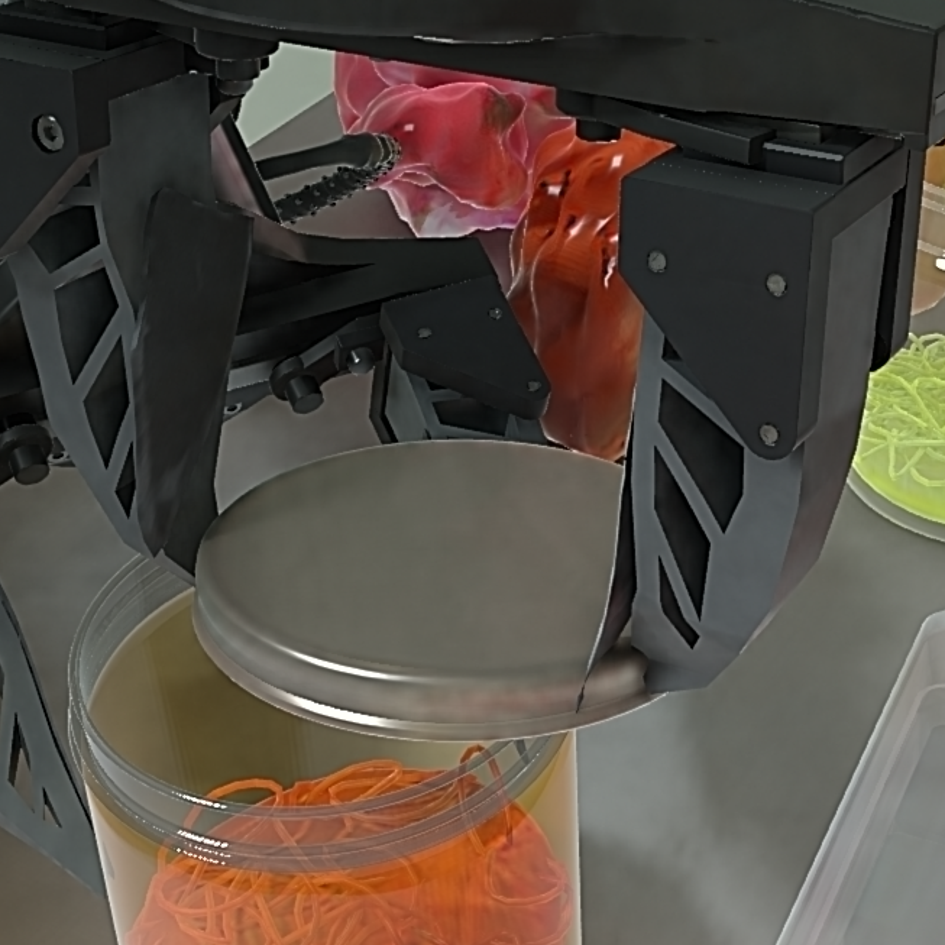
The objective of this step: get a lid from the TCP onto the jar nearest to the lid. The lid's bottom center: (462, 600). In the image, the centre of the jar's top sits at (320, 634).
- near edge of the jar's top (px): (328, 813)
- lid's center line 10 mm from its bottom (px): (462, 543)
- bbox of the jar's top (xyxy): [69, 484, 569, 815]
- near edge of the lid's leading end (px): (488, 743)
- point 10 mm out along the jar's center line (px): (314, 586)
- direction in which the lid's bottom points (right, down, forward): [-0.03, 0.91, 0.41]
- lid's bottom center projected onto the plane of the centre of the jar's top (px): (465, 658)
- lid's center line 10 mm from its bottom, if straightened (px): (458, 550)
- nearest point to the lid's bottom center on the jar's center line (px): (313, 576)
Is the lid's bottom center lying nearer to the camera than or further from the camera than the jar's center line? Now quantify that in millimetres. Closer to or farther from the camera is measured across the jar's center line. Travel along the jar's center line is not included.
9.4 mm nearer
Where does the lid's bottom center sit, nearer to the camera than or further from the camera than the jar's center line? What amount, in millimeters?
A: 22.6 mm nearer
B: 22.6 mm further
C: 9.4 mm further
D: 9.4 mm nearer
D
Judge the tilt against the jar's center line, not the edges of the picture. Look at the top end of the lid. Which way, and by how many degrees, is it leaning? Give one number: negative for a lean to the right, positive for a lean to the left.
-3.9°
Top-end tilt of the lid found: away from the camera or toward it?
The top end is tilted 10.9° away from the camera.
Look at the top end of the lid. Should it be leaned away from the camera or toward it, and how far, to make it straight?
Toward the camera, 10.9 degrees
